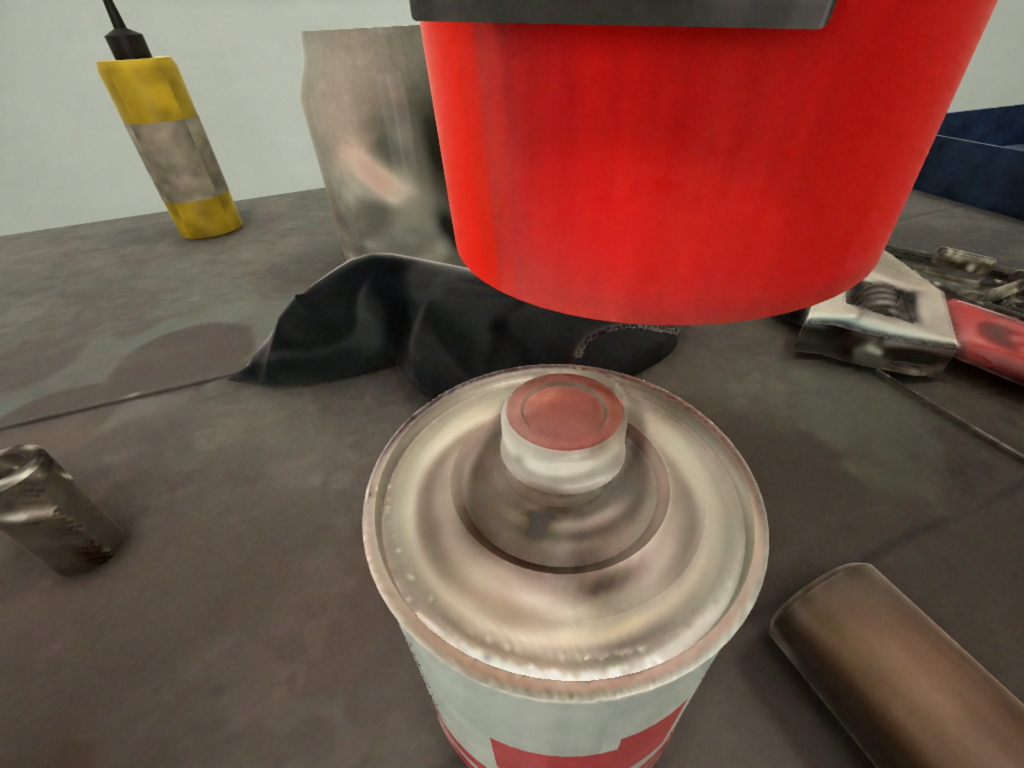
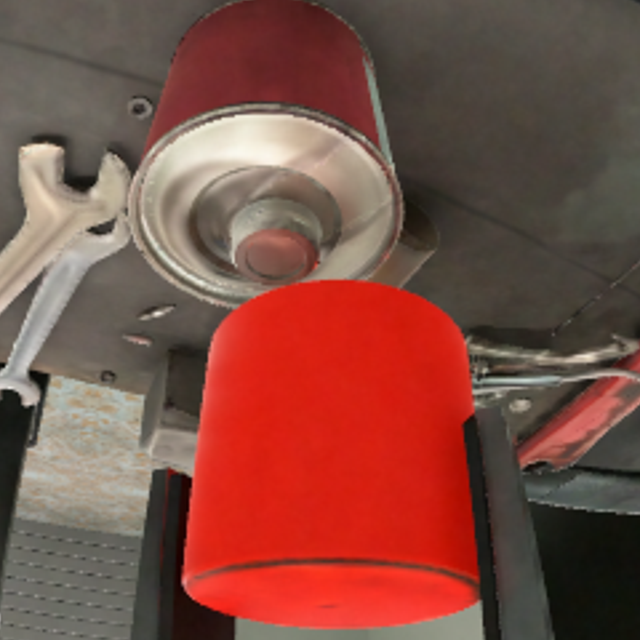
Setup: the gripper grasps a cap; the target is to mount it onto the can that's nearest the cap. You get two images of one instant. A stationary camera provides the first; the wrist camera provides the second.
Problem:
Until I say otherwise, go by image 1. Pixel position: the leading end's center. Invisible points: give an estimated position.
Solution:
(648, 216)
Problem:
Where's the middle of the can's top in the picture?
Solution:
(563, 408)
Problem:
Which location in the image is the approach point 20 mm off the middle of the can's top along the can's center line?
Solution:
(567, 306)
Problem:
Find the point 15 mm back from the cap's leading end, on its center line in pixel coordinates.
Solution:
(662, 96)
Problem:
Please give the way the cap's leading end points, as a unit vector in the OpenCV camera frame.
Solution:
[0.09, 0.75, 0.65]
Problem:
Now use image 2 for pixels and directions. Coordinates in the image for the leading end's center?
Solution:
(338, 368)
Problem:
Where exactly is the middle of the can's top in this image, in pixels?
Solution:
(275, 258)
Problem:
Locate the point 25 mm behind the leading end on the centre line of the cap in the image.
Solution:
(337, 472)
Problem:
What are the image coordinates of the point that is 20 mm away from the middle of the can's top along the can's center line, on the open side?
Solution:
(274, 322)
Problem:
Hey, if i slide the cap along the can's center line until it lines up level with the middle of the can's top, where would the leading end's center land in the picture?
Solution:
(332, 268)
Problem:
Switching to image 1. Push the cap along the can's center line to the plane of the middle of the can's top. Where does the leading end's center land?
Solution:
(625, 378)
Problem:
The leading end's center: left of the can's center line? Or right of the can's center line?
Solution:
Right
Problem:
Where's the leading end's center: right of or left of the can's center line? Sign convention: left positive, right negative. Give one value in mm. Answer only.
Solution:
-10.4
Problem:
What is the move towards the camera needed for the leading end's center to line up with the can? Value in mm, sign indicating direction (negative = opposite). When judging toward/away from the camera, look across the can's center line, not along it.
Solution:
9.9
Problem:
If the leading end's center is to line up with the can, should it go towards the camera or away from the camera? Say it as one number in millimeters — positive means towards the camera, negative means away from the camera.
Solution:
9.9
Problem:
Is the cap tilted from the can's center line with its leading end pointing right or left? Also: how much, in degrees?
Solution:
2° right
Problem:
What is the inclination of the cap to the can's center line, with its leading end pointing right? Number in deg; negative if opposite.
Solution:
2
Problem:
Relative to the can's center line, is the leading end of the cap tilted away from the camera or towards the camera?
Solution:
Away
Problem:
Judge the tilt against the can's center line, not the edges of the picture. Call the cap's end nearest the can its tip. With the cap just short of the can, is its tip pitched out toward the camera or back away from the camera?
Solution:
Back away from the camera
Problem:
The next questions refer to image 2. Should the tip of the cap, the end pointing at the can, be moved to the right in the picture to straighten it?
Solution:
No
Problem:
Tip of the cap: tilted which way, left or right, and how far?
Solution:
3° to the right
